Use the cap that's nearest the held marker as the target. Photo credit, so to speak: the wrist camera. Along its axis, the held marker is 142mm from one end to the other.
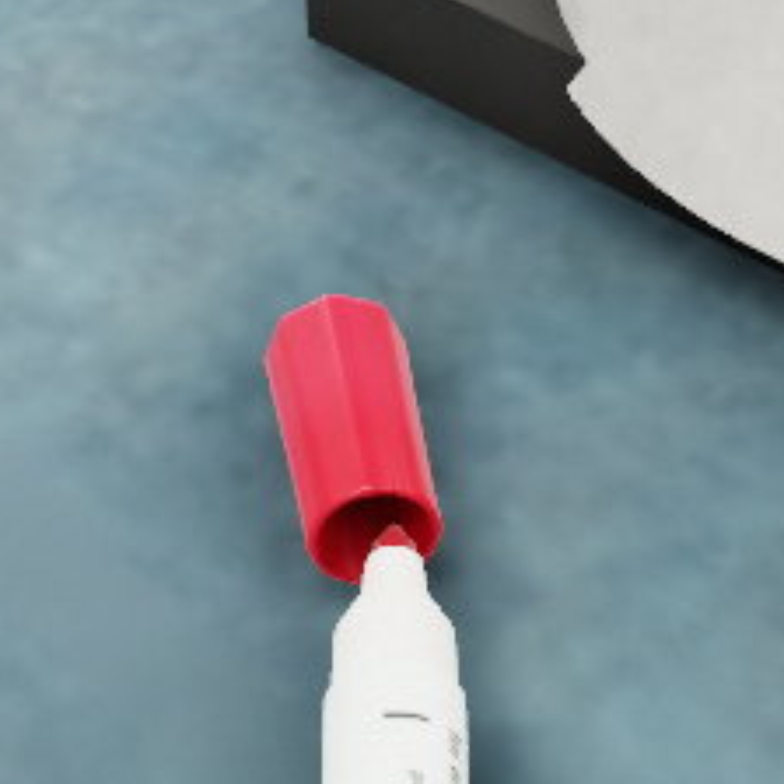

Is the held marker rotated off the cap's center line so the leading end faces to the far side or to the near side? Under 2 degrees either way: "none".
Far side
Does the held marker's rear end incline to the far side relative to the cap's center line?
No
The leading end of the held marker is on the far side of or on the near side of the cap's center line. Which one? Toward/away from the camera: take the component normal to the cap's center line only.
Near side
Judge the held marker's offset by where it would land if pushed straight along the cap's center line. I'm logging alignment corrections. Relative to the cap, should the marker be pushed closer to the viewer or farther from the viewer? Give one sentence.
It should be pushed farther from the viewer.
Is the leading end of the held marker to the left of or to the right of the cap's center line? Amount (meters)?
Right, 0.0022 m
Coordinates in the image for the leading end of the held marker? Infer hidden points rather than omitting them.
(393, 529)
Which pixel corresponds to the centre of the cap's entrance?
(375, 537)
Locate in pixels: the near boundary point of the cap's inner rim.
(365, 495)
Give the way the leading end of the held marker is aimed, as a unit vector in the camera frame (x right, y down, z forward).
[-0.01, -0.80, 0.61]
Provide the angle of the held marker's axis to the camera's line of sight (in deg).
43 degrees
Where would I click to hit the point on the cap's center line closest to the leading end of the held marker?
(377, 547)
